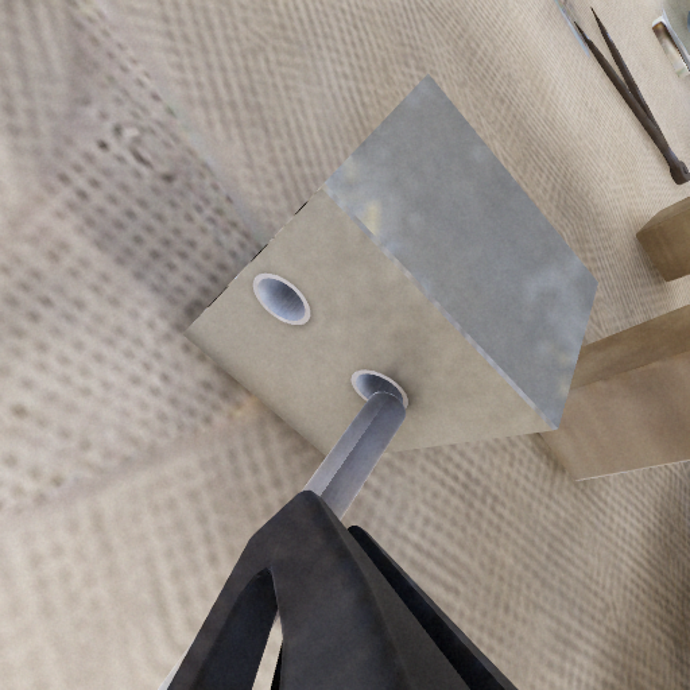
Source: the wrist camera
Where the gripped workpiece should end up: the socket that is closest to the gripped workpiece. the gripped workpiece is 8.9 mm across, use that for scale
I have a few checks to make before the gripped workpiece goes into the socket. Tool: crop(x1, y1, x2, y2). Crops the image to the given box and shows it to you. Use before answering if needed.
crop(330, 300, 510, 480)
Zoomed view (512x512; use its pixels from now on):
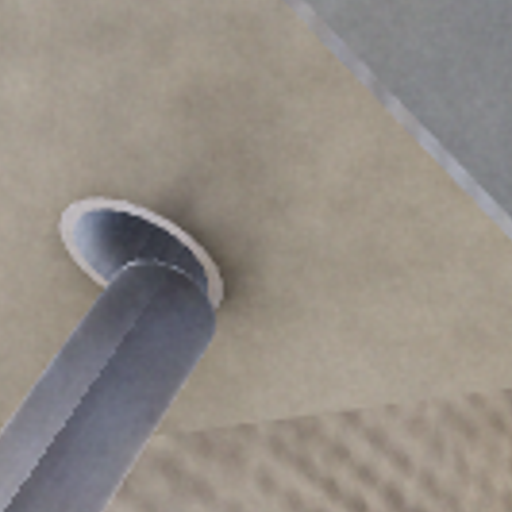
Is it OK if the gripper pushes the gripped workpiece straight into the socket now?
Not yet. Tilt the gripped workpiece's back end 5° to the right and 5° further from the camera, pivoting on its leading end. Move the gripped workpiece 3.5 mm to the left. Then slide it straight in.
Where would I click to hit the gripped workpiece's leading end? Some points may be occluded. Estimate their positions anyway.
(172, 292)
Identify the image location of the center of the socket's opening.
(139, 259)
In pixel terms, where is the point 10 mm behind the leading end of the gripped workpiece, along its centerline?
(109, 386)
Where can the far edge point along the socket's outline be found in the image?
(123, 291)
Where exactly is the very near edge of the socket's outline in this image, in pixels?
(157, 224)
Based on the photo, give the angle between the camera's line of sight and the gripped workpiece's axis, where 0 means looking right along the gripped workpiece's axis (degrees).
56°
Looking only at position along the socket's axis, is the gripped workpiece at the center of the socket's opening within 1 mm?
Yes
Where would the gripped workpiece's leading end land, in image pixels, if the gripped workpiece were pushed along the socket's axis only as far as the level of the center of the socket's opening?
(177, 283)
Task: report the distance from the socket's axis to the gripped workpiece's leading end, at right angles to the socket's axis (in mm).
3.5 mm
